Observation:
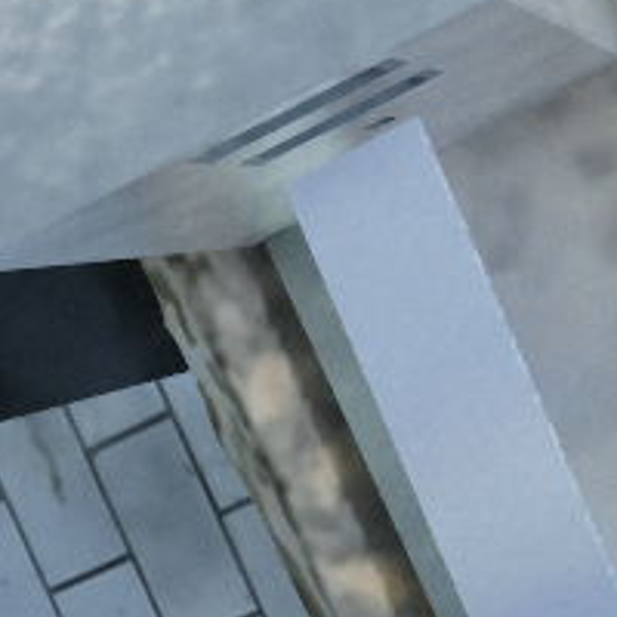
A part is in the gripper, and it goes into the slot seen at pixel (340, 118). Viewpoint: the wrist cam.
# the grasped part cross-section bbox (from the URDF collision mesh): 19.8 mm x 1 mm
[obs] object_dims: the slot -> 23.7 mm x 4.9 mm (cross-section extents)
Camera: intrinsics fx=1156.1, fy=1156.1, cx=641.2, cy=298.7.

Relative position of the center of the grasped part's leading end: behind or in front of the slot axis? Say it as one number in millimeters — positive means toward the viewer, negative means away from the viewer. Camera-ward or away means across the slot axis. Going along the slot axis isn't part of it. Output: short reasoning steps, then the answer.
Leading end at (349, 151), slot at (340, 118)
Gap along the axis ≈ 5.6 mm
Pushed straight in, it lands at (330, 108)
Its miss has a component of 13.6 px toward the viewer
Scale that way ≈ 1.99 px/mm
Offset = 13.6 / 1.99 = 6.8 mm
Final answer: 6.8
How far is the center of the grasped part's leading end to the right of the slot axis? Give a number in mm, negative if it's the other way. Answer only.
-0.6
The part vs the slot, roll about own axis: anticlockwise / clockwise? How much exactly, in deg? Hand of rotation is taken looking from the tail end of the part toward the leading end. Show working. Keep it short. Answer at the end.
Across its leading end, its midline runs from (285, 185) to (416, 116)
Matched to the slot, that would run from (282, 185) to (419, 117)
So it's rolled about 5° anticlockwise
Final answer: anticlockwise, 5°
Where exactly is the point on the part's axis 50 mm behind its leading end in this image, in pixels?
(515, 539)
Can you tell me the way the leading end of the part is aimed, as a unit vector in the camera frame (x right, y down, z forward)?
[-0.39, -0.92, 0.00]
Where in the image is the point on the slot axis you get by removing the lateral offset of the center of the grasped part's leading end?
(359, 160)
